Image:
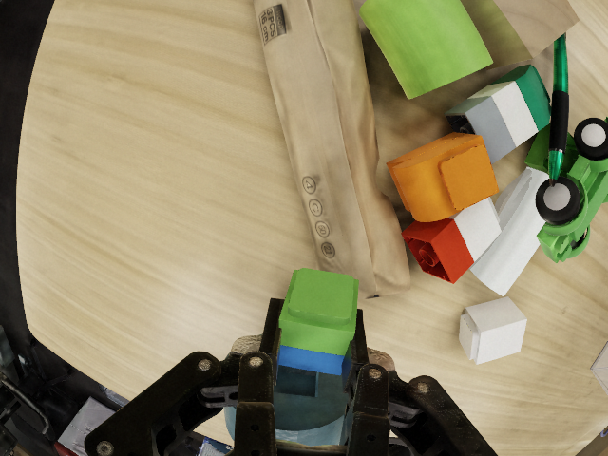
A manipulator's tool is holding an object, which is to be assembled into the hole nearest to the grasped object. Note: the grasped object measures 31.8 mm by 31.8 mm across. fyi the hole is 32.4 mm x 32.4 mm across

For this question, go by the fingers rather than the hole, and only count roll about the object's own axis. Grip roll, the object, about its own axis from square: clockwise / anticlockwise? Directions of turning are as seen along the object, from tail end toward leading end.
Clockwise
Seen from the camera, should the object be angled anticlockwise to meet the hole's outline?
Yes
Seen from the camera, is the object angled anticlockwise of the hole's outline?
No
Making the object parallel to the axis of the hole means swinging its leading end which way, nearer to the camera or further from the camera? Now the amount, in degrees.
Nearer, 16°
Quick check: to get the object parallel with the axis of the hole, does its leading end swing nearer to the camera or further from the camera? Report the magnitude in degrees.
Nearer, 16°
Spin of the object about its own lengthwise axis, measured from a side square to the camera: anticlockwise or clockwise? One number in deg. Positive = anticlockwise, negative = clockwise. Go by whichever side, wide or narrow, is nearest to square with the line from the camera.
-1
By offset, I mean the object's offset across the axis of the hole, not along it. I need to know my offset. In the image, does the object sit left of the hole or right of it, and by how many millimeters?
Right of it, 11.2 mm
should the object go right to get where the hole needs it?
no
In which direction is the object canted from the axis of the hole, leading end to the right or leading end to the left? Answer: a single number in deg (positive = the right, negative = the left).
0
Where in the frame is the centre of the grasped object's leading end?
(314, 345)
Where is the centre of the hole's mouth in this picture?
(290, 373)
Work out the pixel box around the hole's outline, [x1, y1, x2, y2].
[257, 351, 319, 397]
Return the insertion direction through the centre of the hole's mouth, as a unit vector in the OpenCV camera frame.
[-0.09, 0.94, 0.33]
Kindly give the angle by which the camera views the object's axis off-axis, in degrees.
33°
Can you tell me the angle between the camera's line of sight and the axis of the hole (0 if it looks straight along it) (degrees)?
44°
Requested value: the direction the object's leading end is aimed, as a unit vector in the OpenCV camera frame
[-0.06, 0.82, 0.58]
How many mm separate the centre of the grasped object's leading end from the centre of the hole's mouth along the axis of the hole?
23.2 mm
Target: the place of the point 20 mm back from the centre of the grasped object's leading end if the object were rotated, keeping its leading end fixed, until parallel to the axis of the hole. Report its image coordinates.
(318, 315)
